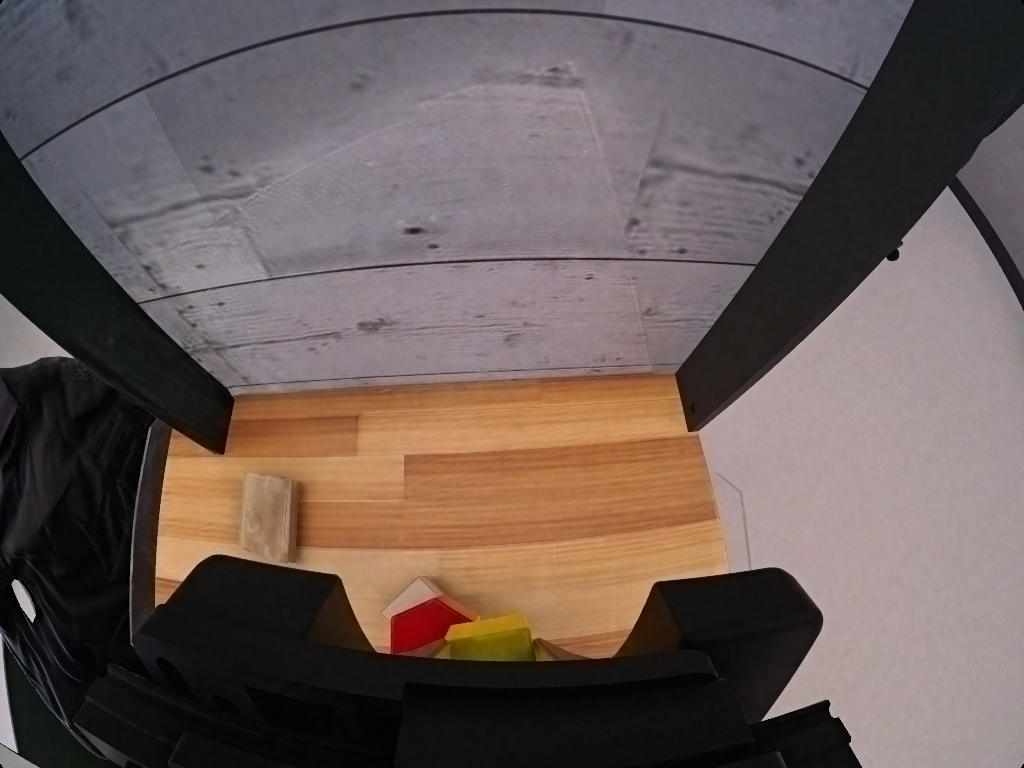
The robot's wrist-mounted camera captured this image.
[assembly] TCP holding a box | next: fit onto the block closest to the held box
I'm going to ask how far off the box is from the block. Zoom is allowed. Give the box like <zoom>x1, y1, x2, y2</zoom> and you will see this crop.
<zoom>350, 468, 650, 768</zoom>
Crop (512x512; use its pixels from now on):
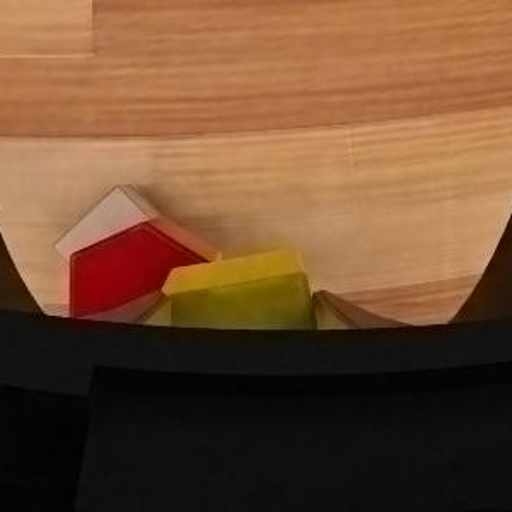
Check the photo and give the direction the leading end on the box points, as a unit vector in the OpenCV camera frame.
[-0.04, 0.34, 0.94]
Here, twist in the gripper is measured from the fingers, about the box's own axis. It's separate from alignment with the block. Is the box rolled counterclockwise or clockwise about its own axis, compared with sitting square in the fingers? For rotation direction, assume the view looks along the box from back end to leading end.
Counterclockwise
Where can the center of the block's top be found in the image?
(140, 301)
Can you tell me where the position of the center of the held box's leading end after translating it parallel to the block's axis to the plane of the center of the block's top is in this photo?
(246, 304)
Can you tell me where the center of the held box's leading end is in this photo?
(246, 317)
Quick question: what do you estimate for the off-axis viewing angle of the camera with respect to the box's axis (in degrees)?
15 degrees
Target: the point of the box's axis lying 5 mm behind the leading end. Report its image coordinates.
(246, 323)
